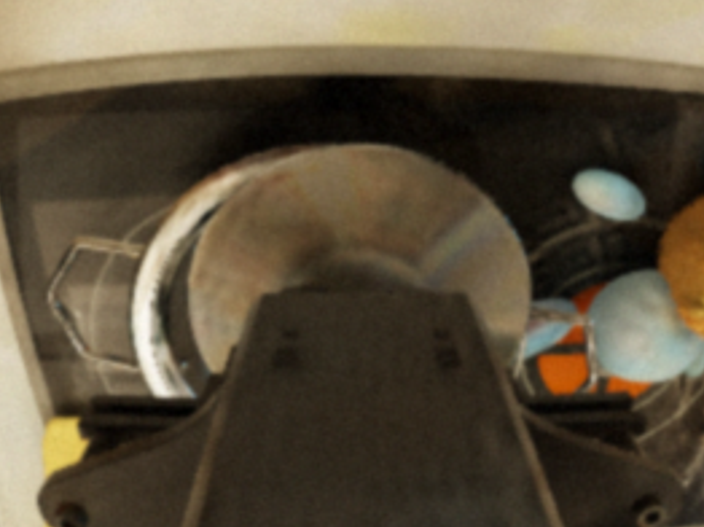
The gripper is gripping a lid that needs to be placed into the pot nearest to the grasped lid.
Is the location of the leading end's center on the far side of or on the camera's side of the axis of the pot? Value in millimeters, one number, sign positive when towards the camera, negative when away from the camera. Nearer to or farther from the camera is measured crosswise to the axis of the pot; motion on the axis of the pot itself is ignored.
12

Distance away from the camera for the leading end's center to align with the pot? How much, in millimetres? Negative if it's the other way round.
12

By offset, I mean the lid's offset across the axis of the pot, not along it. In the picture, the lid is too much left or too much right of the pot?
Too much right

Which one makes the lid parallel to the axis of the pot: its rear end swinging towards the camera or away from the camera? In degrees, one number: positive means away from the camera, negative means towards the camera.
-0.6

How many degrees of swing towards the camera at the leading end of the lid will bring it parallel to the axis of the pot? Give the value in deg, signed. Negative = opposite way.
-0.6
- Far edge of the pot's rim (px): [324, 474]
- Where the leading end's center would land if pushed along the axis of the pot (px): [358, 306]
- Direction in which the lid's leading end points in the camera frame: [-0.03, -0.49, 0.87]
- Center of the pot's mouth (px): [325, 346]
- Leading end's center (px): [358, 313]
